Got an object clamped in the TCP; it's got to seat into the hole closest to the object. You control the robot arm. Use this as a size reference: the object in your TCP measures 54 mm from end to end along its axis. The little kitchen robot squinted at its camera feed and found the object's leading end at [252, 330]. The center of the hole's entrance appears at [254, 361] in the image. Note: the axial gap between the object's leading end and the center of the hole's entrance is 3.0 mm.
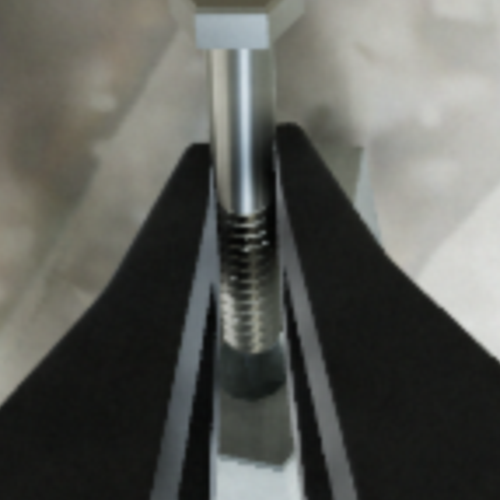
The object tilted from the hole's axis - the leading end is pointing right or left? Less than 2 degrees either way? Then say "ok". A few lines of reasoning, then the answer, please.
Leading end at [252, 330]
30 mm back along its center line: [243, 151]
If it were straight, that would be at [202, 149]
The difference has a component of 38.5 px right
At about 8.44 px/mm, that's 38.5 / 8.44 = 4.6 mm
Its rear end leans asin(4.6 / 30) = 9° that way, so its leading end points left
Answer: Left
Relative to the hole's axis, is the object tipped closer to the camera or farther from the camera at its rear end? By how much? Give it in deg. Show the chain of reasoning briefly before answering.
If it were straight, the object would be seen about 41° from end-on
It's seen about 38° from end-on
Its rear end leans 41 - 38 = 3° closer to the camera, so its leading end points farther from the camera
Answer: Closer, 3 degrees
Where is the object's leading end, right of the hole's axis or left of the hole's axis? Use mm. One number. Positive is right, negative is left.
0.7
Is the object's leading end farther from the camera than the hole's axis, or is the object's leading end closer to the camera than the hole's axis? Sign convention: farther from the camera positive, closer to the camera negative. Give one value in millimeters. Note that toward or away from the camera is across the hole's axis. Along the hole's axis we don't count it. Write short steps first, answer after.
Leading end at [252, 330], hole at [254, 361]
Gap along the axis ≈ 3.0 mm
Pushed straight in, it lands at [256, 347]
Its miss has a component of 12.9 px farther from the camera
Scale that way ≈ 6.73 px/mm
Offset = 12.9 / 6.73 = 1.9 mm
Answer: 1.9
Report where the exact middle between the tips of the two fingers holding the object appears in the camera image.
[244, 175]
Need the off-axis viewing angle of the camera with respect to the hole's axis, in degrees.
40 degrees
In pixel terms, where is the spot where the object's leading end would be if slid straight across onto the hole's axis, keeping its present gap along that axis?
[250, 345]
